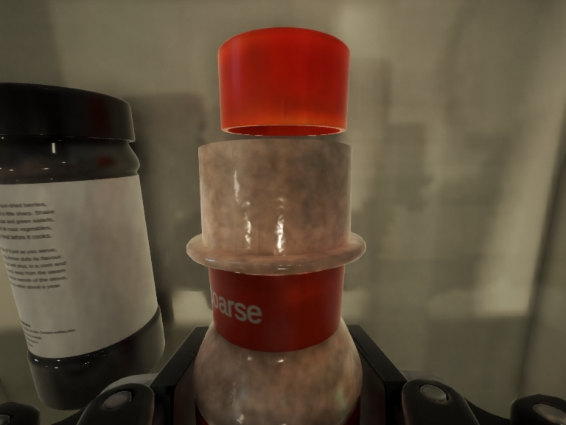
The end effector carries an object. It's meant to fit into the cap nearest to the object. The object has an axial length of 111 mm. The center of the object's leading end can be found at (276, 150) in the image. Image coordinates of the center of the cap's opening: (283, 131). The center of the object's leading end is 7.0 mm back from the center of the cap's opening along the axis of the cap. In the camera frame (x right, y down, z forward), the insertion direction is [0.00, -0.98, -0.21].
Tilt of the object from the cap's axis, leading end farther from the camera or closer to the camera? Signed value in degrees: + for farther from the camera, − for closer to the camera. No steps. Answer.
5.7
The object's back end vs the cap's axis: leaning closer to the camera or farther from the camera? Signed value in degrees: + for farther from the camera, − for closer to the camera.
-5.7
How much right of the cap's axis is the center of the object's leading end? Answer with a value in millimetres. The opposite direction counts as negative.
-2
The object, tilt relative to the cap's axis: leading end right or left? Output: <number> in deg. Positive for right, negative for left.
-0.5
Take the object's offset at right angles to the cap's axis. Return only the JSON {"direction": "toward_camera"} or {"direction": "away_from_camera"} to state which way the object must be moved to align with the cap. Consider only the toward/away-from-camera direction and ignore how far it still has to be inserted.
{"direction": "away_from_camera"}
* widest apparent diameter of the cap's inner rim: 113 px
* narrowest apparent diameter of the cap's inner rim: 11 px
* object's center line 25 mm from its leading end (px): (276, 247)
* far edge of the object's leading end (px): (277, 157)
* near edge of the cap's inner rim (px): (284, 125)
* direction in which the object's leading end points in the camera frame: [-0.01, -0.99, -0.12]
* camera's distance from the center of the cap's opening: 9.4 cm
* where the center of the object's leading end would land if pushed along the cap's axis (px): (275, 121)
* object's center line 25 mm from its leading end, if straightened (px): (276, 244)
